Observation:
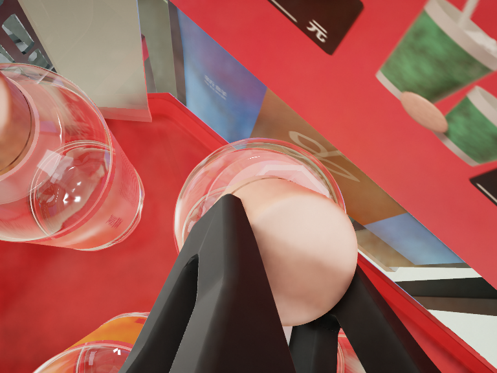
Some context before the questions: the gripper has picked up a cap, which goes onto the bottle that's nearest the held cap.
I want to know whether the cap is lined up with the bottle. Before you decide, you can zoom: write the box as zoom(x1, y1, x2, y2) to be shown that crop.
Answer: zoom(160, 110, 420, 370)
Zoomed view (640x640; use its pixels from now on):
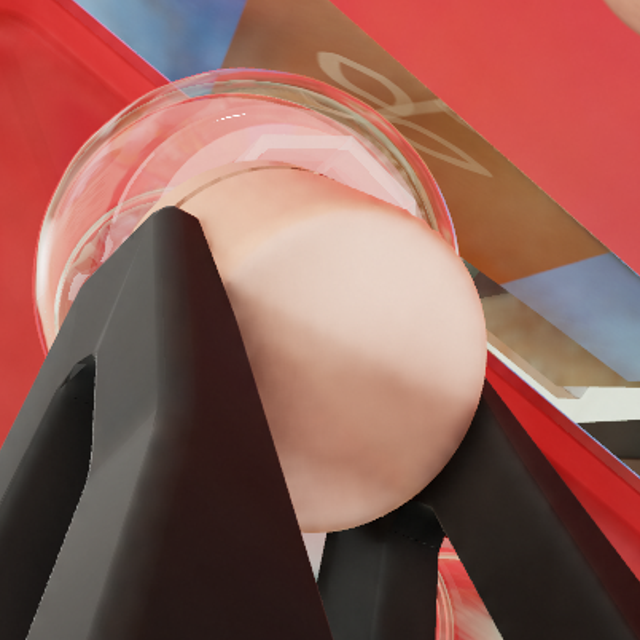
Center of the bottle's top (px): (307, 243)
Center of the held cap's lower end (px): (251, 313)
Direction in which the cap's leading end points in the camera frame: [-0.36, -0.17, 0.92]
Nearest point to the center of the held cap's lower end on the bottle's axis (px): (320, 236)
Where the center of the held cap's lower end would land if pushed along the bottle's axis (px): (242, 316)
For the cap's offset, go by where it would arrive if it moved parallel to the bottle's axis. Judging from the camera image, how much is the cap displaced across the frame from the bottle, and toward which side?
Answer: 7 mm toward the left
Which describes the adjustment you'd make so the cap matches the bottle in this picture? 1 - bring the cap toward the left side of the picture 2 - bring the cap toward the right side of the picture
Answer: 2
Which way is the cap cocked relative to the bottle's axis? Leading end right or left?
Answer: Left
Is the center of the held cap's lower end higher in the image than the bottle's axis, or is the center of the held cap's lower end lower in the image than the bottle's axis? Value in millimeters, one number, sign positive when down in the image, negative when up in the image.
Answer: 7
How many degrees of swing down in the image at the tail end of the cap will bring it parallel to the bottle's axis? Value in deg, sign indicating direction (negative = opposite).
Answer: -17
